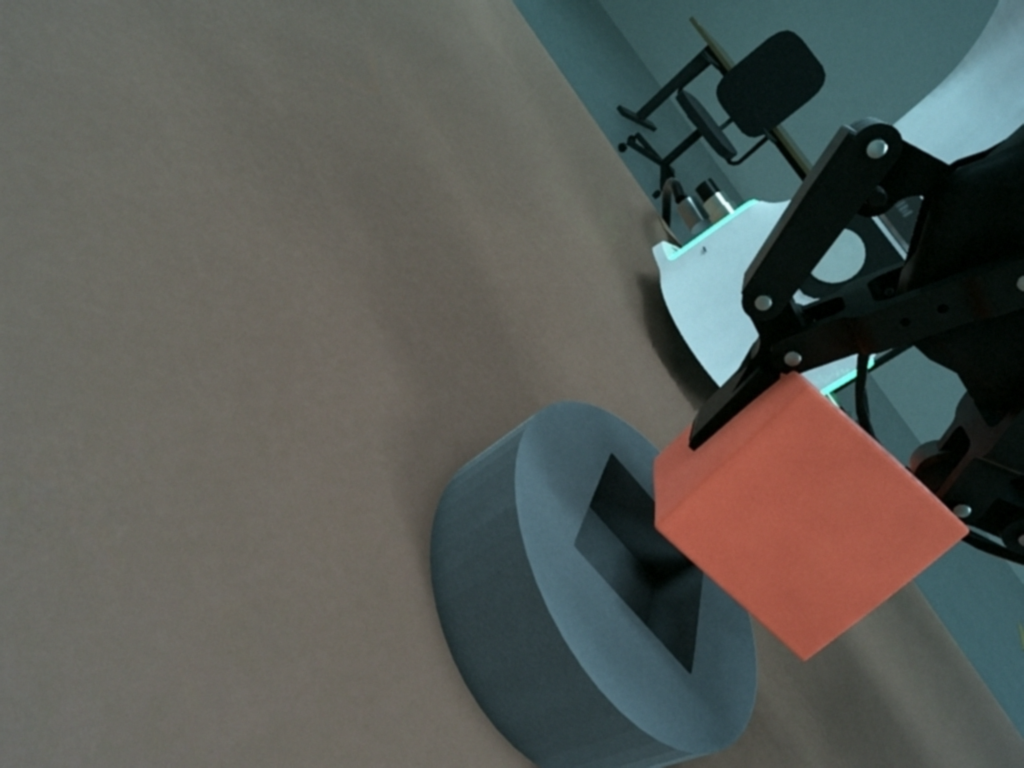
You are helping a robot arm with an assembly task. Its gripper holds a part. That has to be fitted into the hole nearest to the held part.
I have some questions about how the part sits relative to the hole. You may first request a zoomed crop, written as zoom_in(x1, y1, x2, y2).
zoom_in(430, 268, 930, 768)
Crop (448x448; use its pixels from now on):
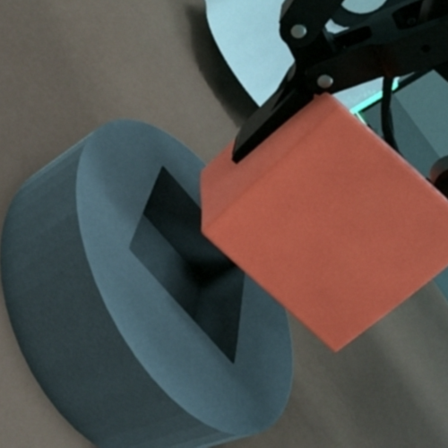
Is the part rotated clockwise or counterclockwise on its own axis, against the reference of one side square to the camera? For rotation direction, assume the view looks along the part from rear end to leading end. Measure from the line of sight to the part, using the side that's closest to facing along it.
Counterclockwise
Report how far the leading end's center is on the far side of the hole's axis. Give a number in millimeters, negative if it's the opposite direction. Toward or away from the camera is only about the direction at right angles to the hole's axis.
-3.8
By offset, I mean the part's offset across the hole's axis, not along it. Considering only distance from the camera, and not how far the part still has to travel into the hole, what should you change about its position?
Move it farther from the camera
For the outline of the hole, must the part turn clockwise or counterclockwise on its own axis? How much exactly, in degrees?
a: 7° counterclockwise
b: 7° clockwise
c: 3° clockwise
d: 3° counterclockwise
d
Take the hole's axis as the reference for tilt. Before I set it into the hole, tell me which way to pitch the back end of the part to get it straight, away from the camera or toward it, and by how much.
Toward the camera by 9°
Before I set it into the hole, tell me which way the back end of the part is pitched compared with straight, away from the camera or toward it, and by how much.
Away from the camera by 9°
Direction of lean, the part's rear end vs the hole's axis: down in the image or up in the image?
Up
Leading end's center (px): (258, 251)
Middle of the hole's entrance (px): (194, 255)
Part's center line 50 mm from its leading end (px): (361, 162)
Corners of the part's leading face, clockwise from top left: (199, 171), (304, 265), (335, 353), (199, 232)
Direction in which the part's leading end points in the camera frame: [-0.64, 0.71, 0.30]
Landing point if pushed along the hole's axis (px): (201, 278)
